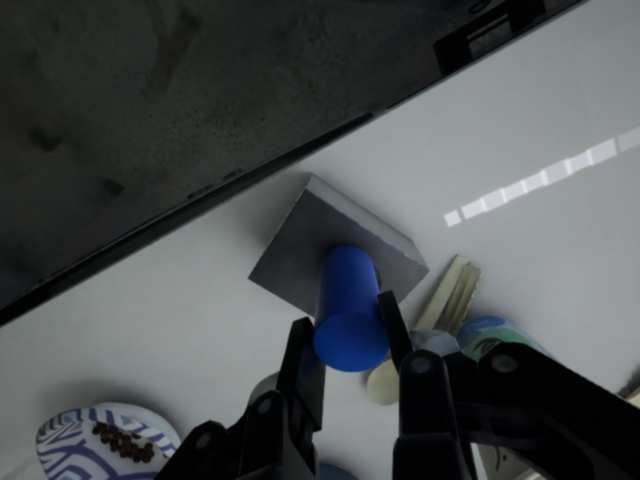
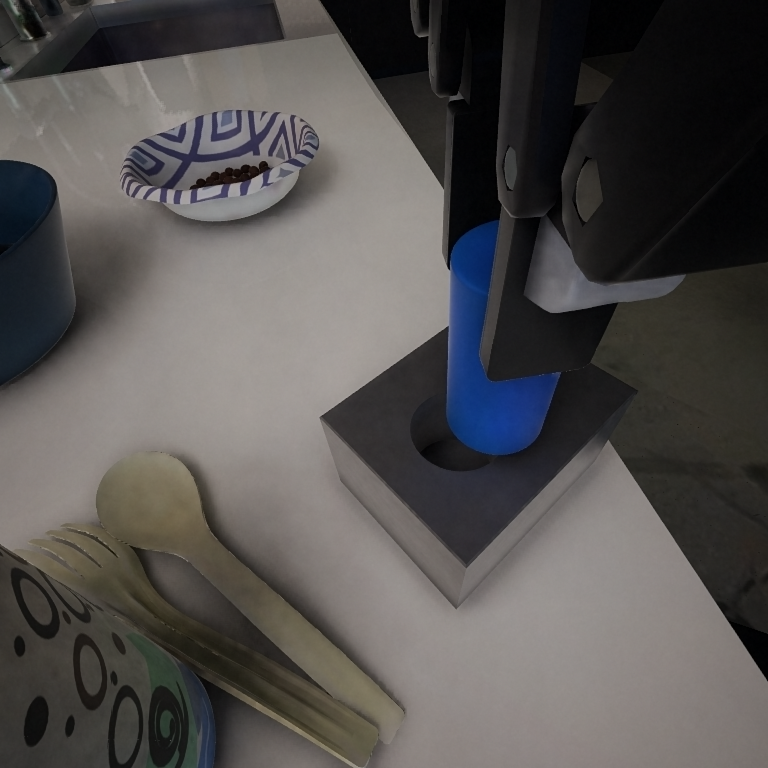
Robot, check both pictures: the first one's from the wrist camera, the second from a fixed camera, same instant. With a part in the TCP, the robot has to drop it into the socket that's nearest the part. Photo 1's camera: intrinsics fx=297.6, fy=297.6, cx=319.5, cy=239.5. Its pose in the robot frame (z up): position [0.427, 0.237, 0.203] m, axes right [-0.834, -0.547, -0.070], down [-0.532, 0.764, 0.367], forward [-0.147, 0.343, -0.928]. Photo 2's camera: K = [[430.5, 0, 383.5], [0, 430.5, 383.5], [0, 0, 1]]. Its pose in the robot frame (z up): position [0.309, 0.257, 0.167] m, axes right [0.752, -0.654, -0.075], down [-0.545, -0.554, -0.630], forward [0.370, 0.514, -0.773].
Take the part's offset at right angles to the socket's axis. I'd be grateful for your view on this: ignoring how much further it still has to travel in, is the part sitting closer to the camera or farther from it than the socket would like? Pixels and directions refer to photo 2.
farther
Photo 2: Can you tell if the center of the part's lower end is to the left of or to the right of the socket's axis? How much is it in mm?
right, 10.5 mm
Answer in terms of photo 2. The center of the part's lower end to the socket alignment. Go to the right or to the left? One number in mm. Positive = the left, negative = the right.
+10.5
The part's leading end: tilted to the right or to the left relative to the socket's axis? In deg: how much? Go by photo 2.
right, 1°
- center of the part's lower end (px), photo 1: (347, 269)
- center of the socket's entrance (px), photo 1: (355, 283)
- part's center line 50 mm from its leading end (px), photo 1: (349, 328)
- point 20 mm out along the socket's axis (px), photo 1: (357, 302)
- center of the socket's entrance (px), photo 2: (457, 428)
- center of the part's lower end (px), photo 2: (493, 414)
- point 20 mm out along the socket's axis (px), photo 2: (461, 390)
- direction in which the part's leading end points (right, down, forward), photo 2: [0.10, 0.63, 0.77]
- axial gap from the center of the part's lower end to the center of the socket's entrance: 3.6 mm
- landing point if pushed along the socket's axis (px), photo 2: (492, 420)
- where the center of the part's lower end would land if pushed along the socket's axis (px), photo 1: (346, 266)
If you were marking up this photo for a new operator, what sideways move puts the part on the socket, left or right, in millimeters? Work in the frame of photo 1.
Right, 4.5 mm
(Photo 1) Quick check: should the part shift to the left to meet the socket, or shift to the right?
It should shift to the right.
